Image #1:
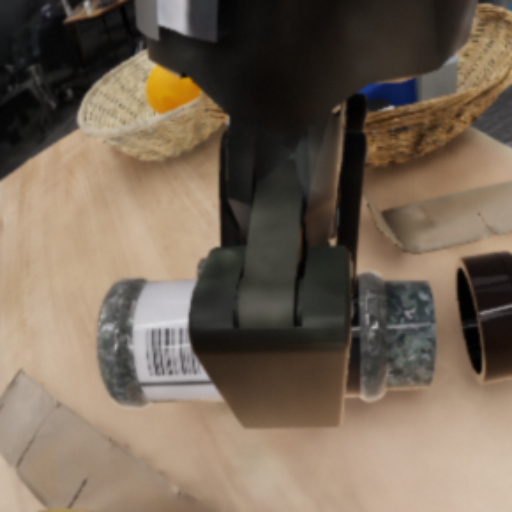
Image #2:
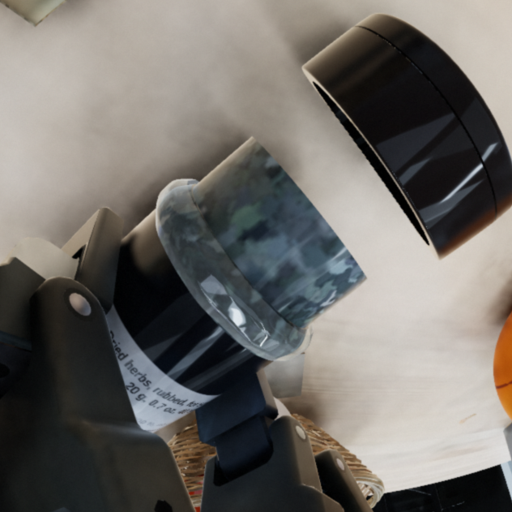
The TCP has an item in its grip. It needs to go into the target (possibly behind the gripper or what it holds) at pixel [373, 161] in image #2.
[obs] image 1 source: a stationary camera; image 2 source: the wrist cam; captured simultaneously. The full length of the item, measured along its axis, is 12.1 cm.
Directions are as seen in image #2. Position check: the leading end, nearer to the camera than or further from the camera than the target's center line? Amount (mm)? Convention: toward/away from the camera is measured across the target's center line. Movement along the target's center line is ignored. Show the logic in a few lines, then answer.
Image #2: leading end at (310, 207), target at (373, 161)
Image #1: leading end at (424, 334), target at (468, 321)
Let g be the gap along the axis, d the offset away from image #2's camera, and s the offset downward in image #2
s ≈ 0.1 mm
In image #2 it looks 17.5 mm out along the axis: 1.0 g + 0.05 d = 17.5
In image #1 it looks 1.8 mm across the axis (down is positive): 0.96 d + 0.28 s = 1.8
Solving: g = 17.4 mm, d = 1.8 mm
Answer: 1.8 mm further
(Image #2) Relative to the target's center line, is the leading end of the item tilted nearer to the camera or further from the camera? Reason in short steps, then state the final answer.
If it were straight, the item would be seen about 100° from end-on
It's seen about 88° from end-on
Its rear end leans 100 - 88 = 12° nearer to the camera, so its leading end points further from the camera
Answer: Further
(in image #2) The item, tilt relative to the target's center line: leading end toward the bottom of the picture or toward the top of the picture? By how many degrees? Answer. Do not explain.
4° up
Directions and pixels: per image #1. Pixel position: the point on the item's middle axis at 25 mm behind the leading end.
(359, 335)
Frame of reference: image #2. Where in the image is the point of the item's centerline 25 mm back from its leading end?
(227, 275)
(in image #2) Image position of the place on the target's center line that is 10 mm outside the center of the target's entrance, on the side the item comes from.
(336, 188)
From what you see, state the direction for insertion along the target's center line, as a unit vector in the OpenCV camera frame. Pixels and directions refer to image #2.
[0.73, -0.55, -0.41]
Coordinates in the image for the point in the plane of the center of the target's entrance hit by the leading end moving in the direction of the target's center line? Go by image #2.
(373, 162)
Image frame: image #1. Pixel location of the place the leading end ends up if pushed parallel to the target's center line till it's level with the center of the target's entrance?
(469, 325)
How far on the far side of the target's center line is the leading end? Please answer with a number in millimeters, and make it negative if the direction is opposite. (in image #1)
0.4
